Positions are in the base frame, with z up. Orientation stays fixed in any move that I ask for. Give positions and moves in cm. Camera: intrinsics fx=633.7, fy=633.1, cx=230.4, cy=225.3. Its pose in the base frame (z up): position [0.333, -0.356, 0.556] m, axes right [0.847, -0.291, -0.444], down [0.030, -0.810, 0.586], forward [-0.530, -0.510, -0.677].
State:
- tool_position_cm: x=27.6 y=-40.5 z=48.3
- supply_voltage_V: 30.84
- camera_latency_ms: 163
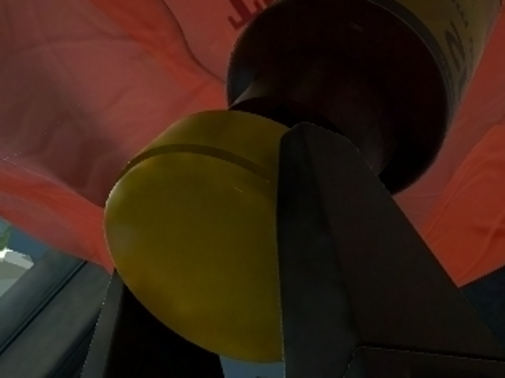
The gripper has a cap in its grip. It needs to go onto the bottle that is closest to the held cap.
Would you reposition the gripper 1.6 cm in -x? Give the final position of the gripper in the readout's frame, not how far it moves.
x=26.0 y=-40.5 z=48.3
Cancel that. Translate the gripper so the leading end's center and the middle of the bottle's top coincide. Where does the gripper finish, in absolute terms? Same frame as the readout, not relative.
x=27.3 y=-40.7 z=46.5
